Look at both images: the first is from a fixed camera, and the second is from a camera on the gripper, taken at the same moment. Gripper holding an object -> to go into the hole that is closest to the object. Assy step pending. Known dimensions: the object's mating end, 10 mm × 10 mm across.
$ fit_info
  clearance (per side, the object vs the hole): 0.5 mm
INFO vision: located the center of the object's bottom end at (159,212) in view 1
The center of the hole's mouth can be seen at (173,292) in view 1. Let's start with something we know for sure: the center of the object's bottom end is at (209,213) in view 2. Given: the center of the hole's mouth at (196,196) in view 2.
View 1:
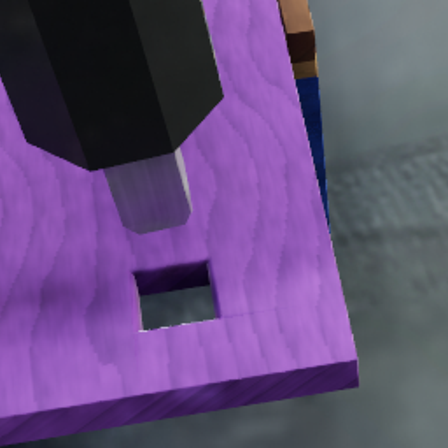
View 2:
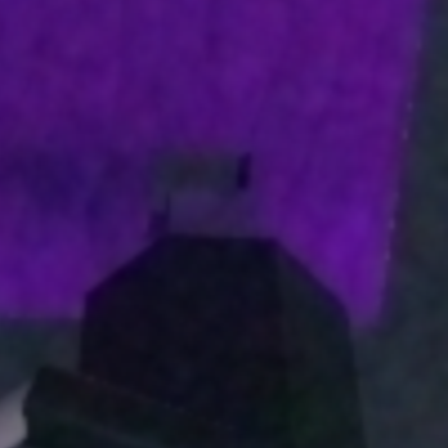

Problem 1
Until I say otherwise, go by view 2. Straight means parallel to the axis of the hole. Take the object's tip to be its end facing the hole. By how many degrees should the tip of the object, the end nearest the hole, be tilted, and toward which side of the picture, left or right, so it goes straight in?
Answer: 5° to the left
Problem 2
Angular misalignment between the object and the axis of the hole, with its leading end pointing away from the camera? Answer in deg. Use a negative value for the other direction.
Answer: -2
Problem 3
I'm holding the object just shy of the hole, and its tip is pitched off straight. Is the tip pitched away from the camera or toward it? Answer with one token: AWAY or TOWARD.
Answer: TOWARD
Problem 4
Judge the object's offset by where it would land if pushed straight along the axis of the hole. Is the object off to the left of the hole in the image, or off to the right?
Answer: It's off to the right.
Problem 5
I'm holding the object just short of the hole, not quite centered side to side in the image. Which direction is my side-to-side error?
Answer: Rightward.
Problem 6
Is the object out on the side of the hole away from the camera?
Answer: No
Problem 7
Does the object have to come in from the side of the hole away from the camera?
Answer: No
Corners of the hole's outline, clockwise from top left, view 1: (131,270), (208,257), (217,316), (137,328)
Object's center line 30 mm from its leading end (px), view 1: (110,58)
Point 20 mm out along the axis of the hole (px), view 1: (154,195)
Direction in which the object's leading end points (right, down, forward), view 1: [0.13, 0.58, 0.81]
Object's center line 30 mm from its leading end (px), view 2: (213,379)
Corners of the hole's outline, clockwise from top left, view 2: (151,151), (249,155), (240,239), (145,236)
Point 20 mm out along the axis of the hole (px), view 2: (211,284)
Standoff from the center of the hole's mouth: 12.2 mm
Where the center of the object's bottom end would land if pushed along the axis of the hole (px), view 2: (200,162)
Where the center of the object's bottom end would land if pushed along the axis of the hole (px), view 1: (171,269)
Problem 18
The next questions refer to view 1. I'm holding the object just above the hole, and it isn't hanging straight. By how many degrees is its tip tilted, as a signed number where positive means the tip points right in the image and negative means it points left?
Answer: 4°
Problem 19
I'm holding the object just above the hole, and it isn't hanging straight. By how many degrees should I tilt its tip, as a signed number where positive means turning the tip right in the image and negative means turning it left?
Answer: -4°
